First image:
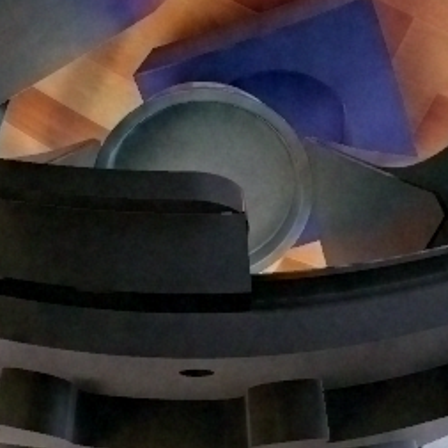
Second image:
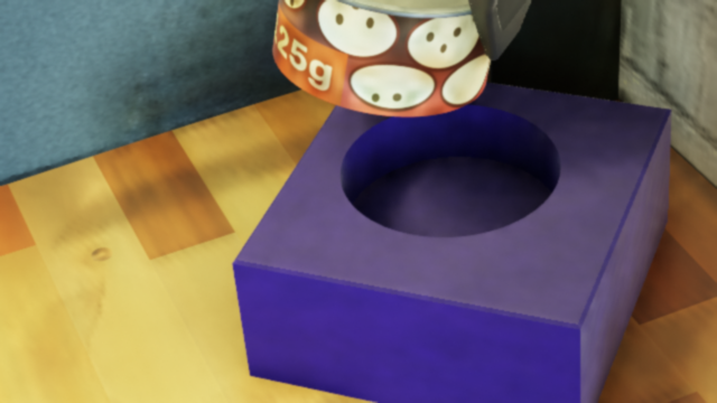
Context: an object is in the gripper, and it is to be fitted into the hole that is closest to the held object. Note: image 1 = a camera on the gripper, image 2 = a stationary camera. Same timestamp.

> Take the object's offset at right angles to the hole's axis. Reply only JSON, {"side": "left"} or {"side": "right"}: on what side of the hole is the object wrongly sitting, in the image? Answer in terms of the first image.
{"side": "left"}

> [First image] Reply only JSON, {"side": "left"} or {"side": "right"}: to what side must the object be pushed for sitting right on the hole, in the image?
{"side": "right"}

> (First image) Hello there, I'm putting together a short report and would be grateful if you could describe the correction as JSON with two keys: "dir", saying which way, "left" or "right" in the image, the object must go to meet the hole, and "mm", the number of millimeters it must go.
{"dir": "right", "mm": 26.2}

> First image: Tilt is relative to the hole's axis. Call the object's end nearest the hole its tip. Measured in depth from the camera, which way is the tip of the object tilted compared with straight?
Away from the camera

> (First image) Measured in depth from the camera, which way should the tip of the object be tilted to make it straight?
Toward the camera

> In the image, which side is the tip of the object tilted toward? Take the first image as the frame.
Left

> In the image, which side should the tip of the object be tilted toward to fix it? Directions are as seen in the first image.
Right

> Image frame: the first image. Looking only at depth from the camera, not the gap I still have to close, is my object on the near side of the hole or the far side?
It's on the near side.
